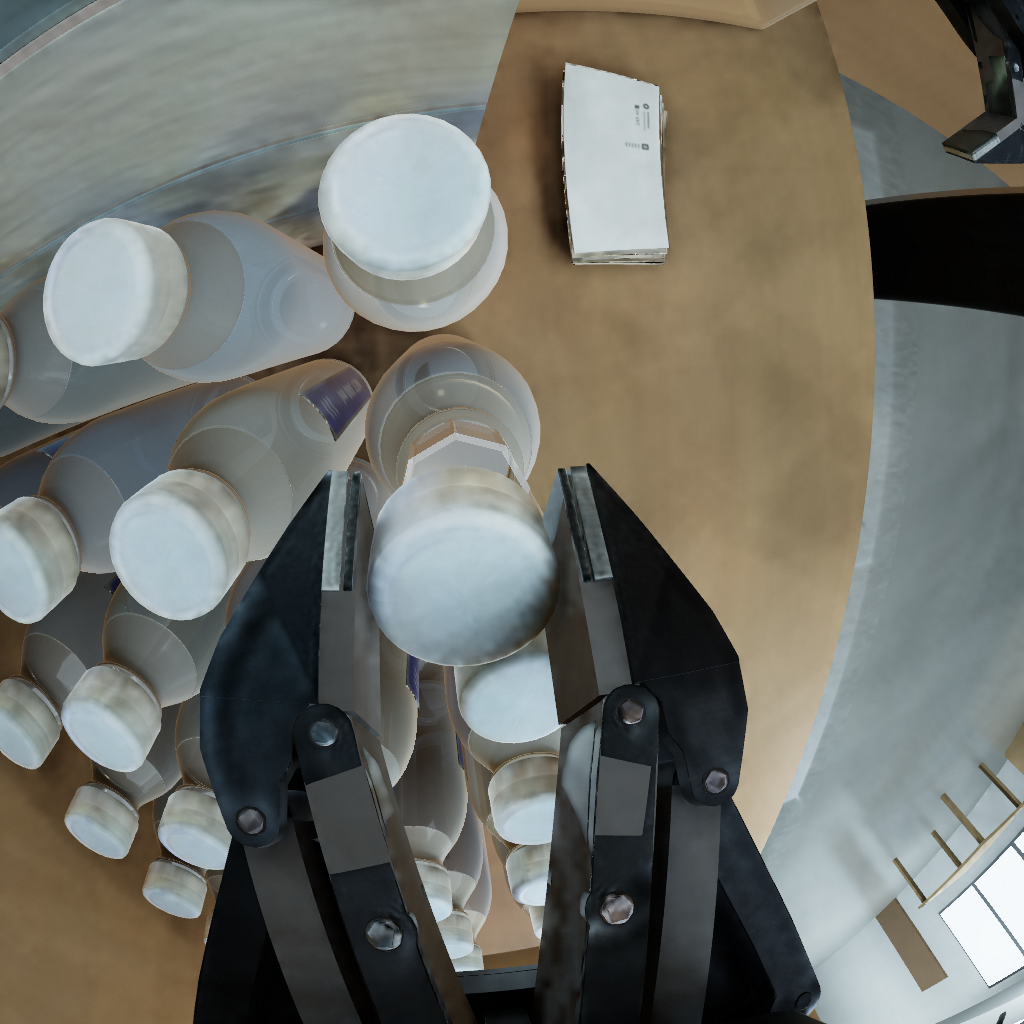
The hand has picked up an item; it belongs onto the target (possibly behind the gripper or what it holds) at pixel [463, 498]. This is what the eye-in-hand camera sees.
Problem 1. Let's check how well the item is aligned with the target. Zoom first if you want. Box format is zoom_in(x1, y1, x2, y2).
zoom_in(320, 330, 650, 660)
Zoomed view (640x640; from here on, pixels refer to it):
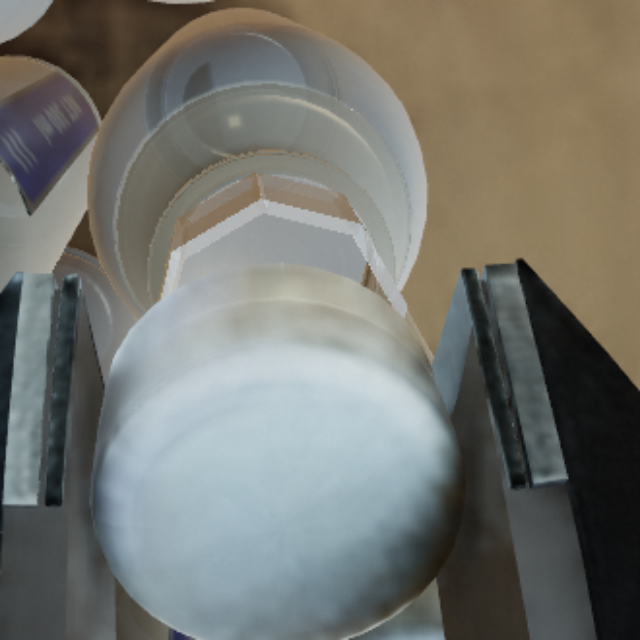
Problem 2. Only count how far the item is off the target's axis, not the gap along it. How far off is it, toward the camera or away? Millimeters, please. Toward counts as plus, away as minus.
-5.6 mm
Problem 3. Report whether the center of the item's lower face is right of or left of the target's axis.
left
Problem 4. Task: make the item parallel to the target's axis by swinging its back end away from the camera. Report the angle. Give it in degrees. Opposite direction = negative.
-6
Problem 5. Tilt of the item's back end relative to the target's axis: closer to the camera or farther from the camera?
farther
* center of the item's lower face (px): (270, 413)
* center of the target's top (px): (279, 325)
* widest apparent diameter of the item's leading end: 330 px
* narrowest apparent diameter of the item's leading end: 283 px
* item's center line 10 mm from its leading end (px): (275, 472)
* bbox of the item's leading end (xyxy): [104, 260, 434, 542]
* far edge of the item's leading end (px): (292, 541)
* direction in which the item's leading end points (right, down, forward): [-0.14, -0.47, 0.87]
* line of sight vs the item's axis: 31 degrees
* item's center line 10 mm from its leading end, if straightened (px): (276, 461)
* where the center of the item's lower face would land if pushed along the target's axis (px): (265, 378)
